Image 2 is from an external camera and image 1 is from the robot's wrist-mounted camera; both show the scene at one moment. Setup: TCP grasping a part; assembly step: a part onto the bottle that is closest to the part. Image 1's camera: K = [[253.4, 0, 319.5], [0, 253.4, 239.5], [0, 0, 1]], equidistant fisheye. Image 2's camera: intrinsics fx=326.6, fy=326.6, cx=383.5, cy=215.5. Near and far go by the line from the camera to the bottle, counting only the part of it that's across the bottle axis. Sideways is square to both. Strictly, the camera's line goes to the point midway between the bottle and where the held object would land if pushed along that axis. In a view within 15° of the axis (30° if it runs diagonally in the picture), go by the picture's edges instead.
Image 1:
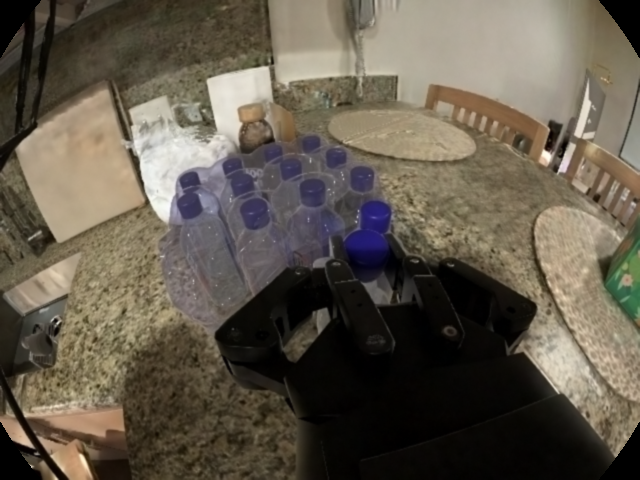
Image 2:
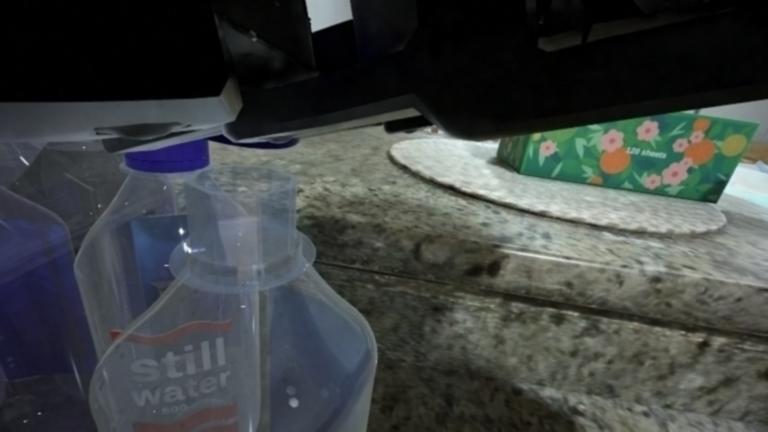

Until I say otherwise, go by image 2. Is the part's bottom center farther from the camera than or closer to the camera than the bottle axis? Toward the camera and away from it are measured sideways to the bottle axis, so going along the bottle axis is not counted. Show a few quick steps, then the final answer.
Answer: Image 2: bottom at [233, 124], bottle at [245, 178]
Image 1: bottom at [362, 263], bottle at [360, 279]
Let g be the gap along the axis, d the offset away from image 2's camera, and s the offset to the right in image 2
s ≈ -2.1 mm
In image 2 it looks 11.7 mm out along the axis: 0.96 g + 0.3 d = 11.7
In image 1 it looks 10.8 mm out along the axis: 0.62 g + 0.71 d - 0.33 s = 10.8
Solving: g = 10.6 mm, d = 4.9 mm
=> Farther
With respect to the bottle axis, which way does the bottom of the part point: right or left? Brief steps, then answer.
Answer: Bottom at [233, 124]
10 mm back along its center line: [238, 78]
If it were straight, that would be at [231, 76]
The difference has a component of 7.6 px right
At about 5.26 px/mm, that's 7.6 / 5.26 = 1.4 mm
Its back end leans asin(1.4 / 10) = 8° that way, so its bottom points left
=> Left
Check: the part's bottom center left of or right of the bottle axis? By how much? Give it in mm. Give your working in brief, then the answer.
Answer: Bottom at [233, 124], bottle at [245, 178]
Gap along the axis ≈ 10.8 mm
Pushed straight on, it lands at [235, 171]
Its miss has a component of 10.1 px left
Scale that way ≈ 4.75 px/mm
Offset = 10.1 / 4.75 = 2.1 mm
=> Left, 2.1 mm
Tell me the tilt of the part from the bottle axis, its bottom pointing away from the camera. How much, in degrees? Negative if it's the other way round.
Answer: 6
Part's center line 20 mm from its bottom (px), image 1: [367, 245]
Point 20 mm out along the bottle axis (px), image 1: [362, 260]
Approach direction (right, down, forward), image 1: [0.05, 0.73, 0.68]
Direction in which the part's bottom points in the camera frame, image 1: [0.00, 0.61, 0.80]
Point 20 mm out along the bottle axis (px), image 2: [242, 82]
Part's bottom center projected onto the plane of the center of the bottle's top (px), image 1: [361, 273]
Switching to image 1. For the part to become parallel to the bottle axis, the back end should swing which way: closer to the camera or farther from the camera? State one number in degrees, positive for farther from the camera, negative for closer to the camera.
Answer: 9
